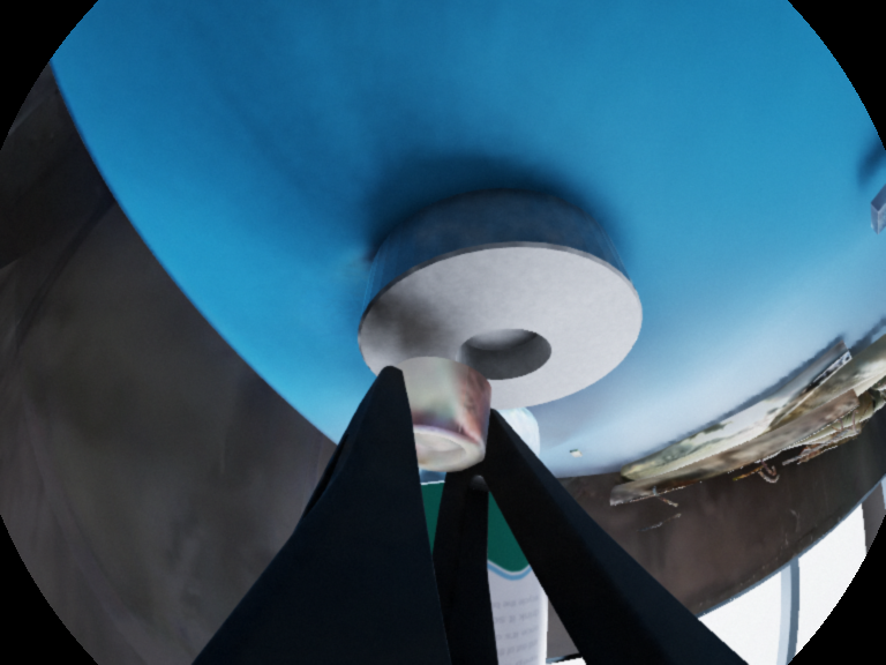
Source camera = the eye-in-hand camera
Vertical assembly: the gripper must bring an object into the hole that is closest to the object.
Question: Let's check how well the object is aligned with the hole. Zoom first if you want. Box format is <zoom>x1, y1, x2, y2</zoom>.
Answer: <zoom>240, 180, 610, 550</zoom>
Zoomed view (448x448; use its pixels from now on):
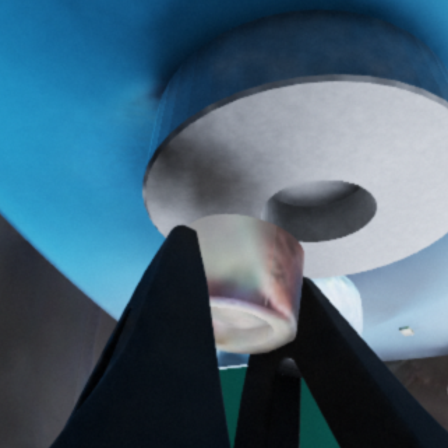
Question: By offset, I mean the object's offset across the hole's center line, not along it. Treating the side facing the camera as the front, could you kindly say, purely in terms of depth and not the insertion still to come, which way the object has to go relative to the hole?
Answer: Toward the back
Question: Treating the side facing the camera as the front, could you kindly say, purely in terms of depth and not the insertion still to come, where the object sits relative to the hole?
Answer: In front of it
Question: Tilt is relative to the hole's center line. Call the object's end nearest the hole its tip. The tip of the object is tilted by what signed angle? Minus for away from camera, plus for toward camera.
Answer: -6.1°
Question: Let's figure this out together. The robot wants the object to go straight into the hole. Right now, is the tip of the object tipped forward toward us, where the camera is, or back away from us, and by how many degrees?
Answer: Back away from us, 6.1 degrees.
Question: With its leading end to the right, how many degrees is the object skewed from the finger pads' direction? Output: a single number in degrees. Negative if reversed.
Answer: 0.5
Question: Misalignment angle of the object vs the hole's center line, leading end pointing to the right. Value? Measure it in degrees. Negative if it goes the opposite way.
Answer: 7.8
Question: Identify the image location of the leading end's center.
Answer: x=243, y=251
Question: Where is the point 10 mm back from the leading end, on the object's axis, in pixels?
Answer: x=233, y=302
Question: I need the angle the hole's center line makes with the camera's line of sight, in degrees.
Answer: 59.4
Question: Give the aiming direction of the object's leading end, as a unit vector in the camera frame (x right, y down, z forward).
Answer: [0.16, -0.75, 0.65]
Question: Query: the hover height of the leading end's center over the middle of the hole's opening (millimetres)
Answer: 8
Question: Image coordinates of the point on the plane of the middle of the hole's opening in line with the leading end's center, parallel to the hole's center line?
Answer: x=243, y=211
